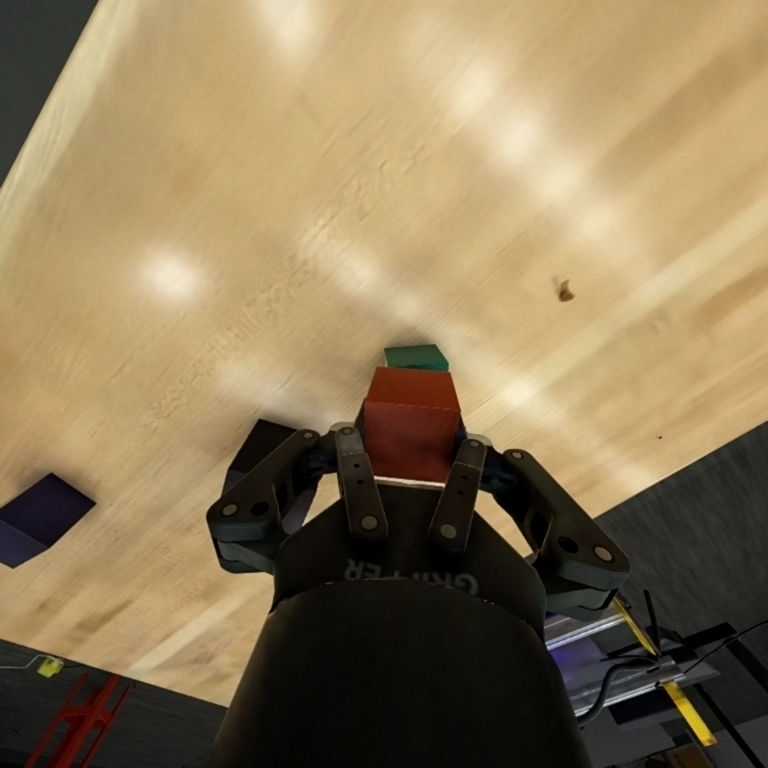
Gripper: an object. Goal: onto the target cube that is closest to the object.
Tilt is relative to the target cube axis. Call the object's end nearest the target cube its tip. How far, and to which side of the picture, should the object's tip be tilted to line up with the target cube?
9° to the left
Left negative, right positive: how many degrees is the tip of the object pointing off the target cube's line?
9°
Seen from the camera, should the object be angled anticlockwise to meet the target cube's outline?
Yes
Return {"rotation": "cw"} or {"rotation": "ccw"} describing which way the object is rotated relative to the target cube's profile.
{"rotation": "cw"}
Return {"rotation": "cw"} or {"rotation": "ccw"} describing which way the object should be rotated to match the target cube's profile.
{"rotation": "ccw"}
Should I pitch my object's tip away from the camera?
No.
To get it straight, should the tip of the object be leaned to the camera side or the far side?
Lean it 3° to the camera side.
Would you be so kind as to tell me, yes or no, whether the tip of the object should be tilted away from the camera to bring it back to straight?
No
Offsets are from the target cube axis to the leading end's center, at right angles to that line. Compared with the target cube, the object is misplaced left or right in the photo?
Left
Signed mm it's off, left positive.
7.8 mm
